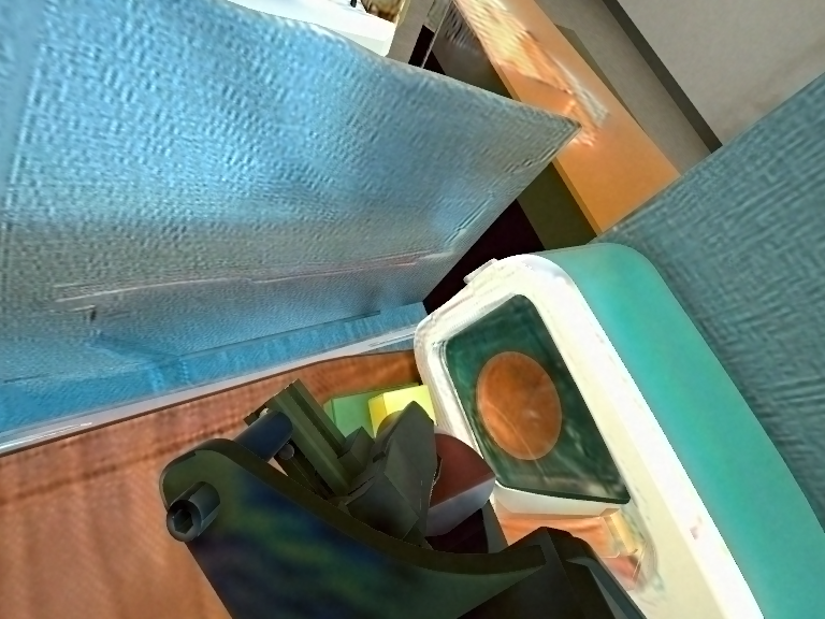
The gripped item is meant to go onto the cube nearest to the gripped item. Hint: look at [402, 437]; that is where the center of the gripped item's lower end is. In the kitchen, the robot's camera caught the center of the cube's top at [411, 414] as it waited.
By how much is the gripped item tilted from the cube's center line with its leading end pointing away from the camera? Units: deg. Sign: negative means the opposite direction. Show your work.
Leading end at [402, 437]
50 mm back along its center line: [426, 466]
If it were straight, that would be at [453, 434]
The difference has a component of 28.8 px nearer to the camera
At about 2.46 px/mm, that's 28.8 / 2.46 = 11.7 mm
Its rear end leans asin(11.7 / 50) = 14° that way, so its leading end points further from the camera
Answer: 14

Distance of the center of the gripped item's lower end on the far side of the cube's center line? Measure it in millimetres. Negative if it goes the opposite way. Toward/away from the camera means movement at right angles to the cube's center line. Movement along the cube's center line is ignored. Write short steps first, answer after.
Leading end at [402, 437], cube at [411, 414]
Gap along the axis ≈ 13.2 mm
Pushed straight on, it lands at [393, 438]
Its miss has a component of 21.3 px nearer to the camera
Scale that way ≈ 1.69 px/mm
Offset = 21.3 / 1.69 = 12.6 mm
Answer: -12.6

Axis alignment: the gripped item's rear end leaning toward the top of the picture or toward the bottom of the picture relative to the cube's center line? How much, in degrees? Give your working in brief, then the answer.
Leading end at [402, 437]
50 mm back along its center line: [426, 466]
If it were straight, that would be at [453, 434]
The difference has a component of 27.2 px toward the bottom of the picture
At about 3.05 px/mm, that's 27.2 / 3.05 = 8.9 mm
Its rear end leans asin(8.9 / 50) = 10° that way, so its leading end points toward the top of the picture
Answer: Down, 10°

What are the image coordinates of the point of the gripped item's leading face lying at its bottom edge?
[405, 466]

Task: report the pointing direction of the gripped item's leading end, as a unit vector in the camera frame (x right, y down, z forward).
[-0.20, 0.19, 0.96]

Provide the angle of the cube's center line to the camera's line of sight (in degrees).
24°
